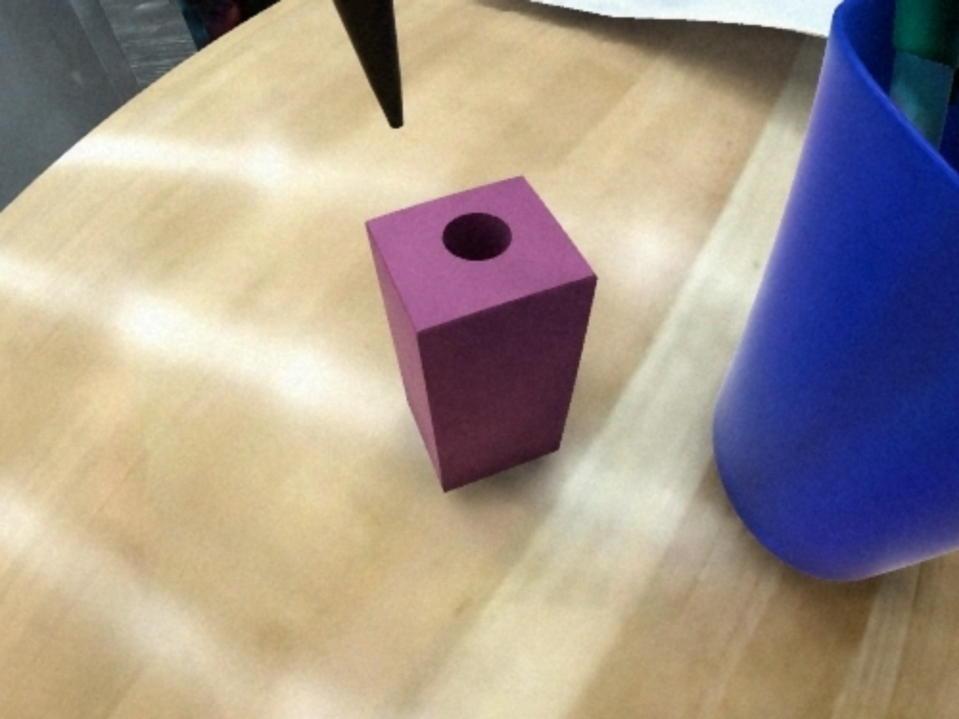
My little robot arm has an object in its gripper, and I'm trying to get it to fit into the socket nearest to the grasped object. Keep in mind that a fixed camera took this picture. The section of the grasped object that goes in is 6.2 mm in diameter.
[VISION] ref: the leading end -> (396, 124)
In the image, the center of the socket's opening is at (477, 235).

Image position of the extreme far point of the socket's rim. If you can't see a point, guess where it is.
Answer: (473, 212)
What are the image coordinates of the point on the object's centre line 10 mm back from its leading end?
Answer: (378, 53)
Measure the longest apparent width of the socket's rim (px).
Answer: 70 px
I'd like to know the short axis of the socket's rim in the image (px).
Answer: 48 px
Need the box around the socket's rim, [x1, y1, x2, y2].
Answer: [442, 212, 512, 260]
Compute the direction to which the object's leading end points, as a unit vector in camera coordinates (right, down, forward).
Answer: [0.17, 0.32, 0.93]
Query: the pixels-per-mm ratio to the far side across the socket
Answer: 4.6
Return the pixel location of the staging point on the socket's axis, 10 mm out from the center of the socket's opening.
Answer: (474, 185)
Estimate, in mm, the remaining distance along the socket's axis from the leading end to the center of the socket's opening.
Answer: 26 mm
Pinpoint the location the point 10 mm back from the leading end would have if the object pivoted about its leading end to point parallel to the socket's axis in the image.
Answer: (384, 48)
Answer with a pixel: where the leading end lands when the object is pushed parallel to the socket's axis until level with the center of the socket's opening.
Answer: (420, 271)
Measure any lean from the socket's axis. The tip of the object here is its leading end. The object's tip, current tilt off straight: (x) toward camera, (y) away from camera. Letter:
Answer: y
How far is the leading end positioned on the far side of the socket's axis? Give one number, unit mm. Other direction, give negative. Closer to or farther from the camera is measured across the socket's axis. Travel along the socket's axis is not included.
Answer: -6
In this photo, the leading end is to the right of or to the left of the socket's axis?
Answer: Left
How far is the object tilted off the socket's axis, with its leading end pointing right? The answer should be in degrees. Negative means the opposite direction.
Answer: 4
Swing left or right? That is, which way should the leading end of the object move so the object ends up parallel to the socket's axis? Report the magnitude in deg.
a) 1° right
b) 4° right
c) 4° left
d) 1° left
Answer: c
